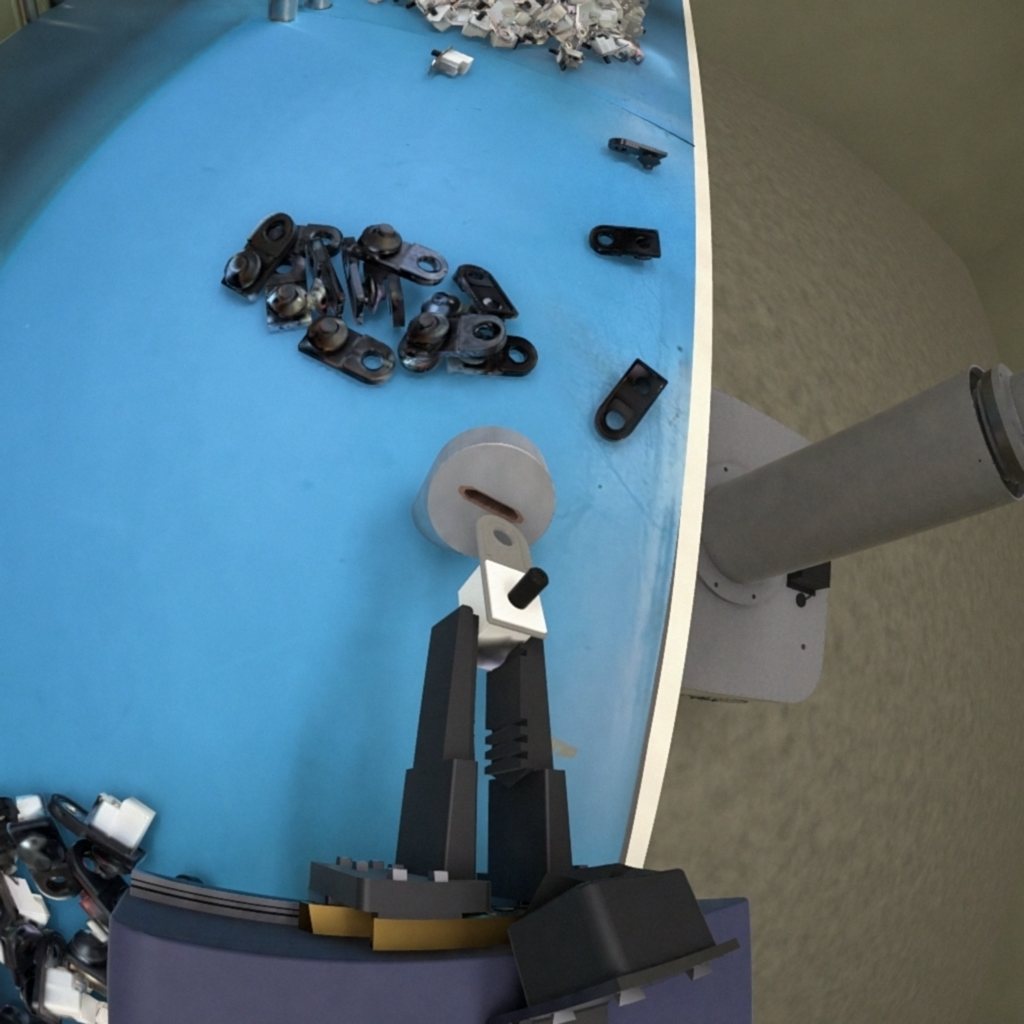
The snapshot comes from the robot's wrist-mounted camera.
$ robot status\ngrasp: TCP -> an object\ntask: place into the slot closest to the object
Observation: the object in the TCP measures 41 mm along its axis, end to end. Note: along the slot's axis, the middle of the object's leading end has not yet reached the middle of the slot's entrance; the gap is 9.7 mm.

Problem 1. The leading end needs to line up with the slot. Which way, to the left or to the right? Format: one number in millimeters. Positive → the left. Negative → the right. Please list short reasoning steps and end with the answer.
Leading end at (499, 518), slot at (491, 504)
Gap along the axis ≈ 9.7 mm
Pushed straight in, it lands at (497, 503)
Its miss has a component of 6.6 px to the right
Scale that way ≈ 3.27 px/mm
Offset = 6.6 / 3.27 = 2.0 mm
So: +2.0

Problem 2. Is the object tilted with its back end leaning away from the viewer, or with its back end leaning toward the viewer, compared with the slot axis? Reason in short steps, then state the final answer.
If it were straight, the object would be seen about 27° from end-on
It's seen about 41° from end-on
Its back end leans 41 - 27 = 14° away from the viewer, so its leading end points toward the viewer
So: away

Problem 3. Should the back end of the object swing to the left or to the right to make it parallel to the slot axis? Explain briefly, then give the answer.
Leading end at (499, 518)
30 mm back along its center line: (512, 596)
If it were straight, that would be at (505, 575)
The difference has a component of 5.1 px to the right
At about 4.1 px/mm, that's 5.1 / 4.1 = 1.2 mm
Its back end leans asin(1.2 / 30) = 2° that way, so its leading end points to the left
So: left
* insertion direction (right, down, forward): [-0.07, -0.45, 0.89]
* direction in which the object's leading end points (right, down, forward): [-0.13, -0.64, 0.76]
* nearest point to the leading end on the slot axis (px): (492, 519)
